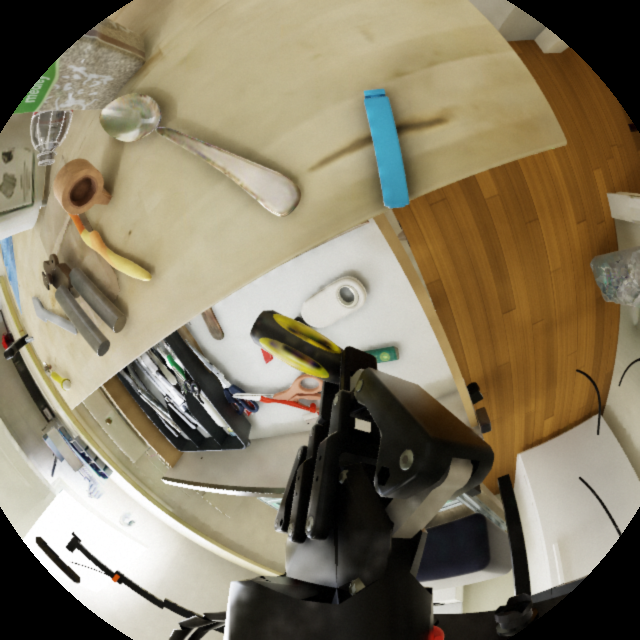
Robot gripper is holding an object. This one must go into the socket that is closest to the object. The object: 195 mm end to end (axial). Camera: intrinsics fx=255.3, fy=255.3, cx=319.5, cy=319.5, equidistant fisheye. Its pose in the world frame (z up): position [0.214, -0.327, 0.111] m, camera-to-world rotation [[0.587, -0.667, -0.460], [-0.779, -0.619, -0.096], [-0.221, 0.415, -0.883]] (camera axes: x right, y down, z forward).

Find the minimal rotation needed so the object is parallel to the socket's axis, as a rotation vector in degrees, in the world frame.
[-1, 0, -11]
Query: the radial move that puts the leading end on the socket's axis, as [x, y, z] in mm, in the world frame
[-1.2, 0.0, 21.7]
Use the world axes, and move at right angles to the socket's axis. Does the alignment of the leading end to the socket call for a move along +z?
yes
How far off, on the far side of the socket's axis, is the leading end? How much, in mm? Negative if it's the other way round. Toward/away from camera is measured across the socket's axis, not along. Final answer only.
+16.0
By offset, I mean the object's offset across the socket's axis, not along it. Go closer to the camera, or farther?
Closer.
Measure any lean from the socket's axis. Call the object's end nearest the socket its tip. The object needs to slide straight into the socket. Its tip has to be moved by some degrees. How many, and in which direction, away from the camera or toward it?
6 degrees, toward the camera.
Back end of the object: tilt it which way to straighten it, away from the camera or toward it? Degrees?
Away from the camera, 6°
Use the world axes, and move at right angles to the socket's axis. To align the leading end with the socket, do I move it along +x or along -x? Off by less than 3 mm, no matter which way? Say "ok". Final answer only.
ok
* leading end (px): [255, 322]
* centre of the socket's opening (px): [83, 192]
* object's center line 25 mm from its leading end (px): [290, 341]
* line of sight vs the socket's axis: 36°
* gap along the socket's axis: 180.0 mm
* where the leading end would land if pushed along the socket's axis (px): [104, 188]
